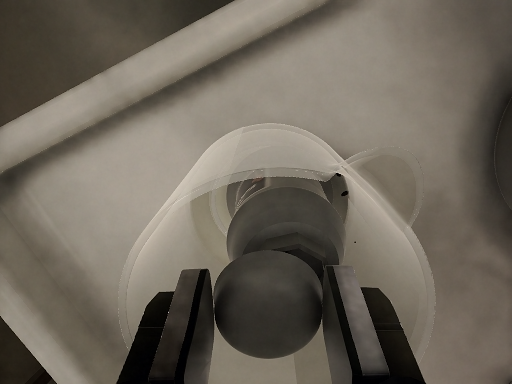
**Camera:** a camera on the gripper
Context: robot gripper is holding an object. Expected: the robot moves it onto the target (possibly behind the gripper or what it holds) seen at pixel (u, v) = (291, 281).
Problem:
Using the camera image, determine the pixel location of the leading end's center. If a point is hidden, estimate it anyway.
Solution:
(267, 297)

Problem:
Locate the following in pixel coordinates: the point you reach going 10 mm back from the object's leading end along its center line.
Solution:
(268, 321)

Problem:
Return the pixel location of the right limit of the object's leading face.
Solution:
(322, 293)

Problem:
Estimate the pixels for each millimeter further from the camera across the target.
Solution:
3.0

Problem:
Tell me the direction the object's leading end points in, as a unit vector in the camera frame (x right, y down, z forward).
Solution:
[0.01, -0.39, 0.92]

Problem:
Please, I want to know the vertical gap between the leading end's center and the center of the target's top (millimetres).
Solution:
6.5 mm

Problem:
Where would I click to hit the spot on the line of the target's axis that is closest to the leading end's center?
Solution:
(293, 293)

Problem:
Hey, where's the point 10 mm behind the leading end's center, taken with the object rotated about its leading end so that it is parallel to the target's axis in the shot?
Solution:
(268, 320)

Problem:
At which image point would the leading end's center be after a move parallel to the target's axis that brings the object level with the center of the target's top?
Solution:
(267, 284)

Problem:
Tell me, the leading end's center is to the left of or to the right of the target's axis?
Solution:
Left

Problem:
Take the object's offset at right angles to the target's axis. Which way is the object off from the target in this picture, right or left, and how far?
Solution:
Left, 7.1 mm

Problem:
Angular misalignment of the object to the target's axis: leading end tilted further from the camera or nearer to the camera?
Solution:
Nearer

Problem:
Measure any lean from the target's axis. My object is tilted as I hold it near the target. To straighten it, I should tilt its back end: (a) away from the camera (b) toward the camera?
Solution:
b
